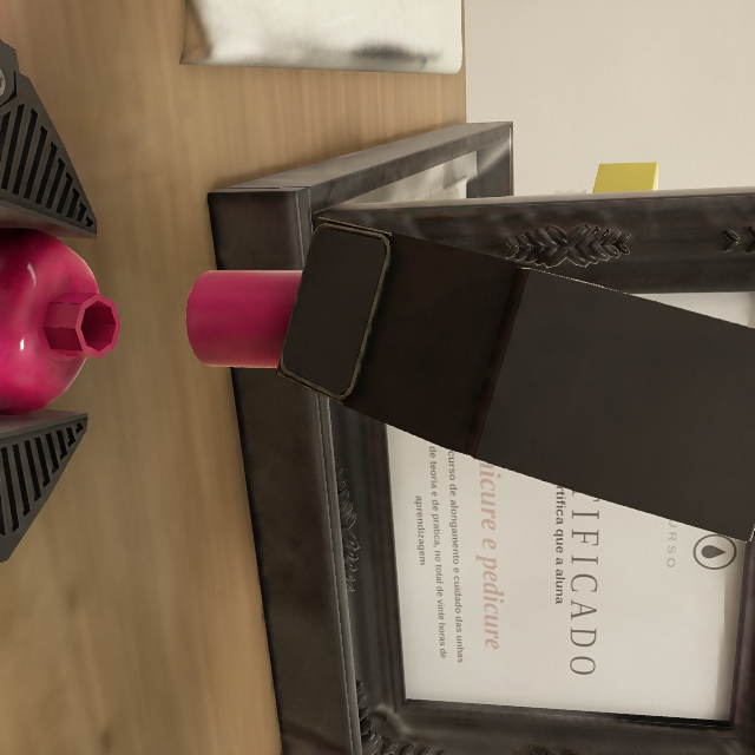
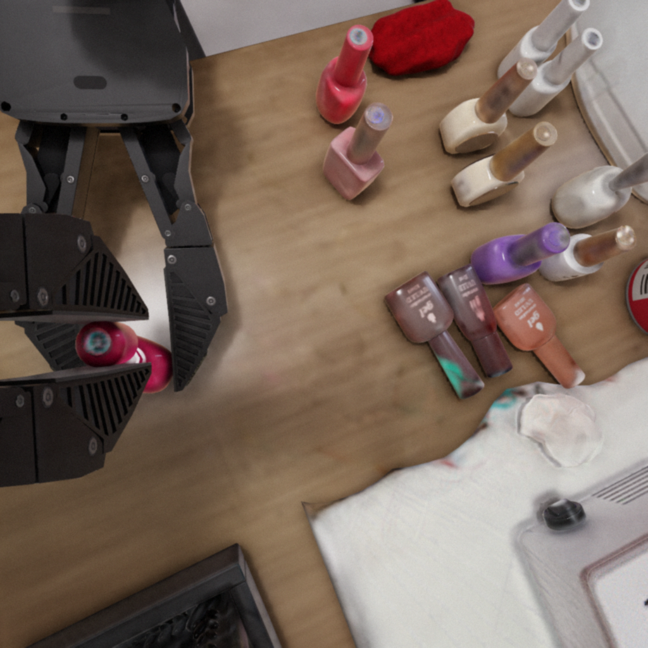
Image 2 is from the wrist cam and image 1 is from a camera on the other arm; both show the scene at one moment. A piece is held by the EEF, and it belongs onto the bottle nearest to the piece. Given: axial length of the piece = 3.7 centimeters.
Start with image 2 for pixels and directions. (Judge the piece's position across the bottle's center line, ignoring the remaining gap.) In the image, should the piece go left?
Yes
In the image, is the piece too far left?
No
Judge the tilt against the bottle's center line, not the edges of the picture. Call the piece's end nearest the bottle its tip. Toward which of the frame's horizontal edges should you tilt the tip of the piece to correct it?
Toward the bottom edge
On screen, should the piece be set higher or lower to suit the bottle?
lower
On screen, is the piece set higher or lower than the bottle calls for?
higher
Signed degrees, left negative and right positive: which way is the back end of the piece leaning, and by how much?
+2°
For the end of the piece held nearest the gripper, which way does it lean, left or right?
right
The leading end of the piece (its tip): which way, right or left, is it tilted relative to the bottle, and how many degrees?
Left, 2°
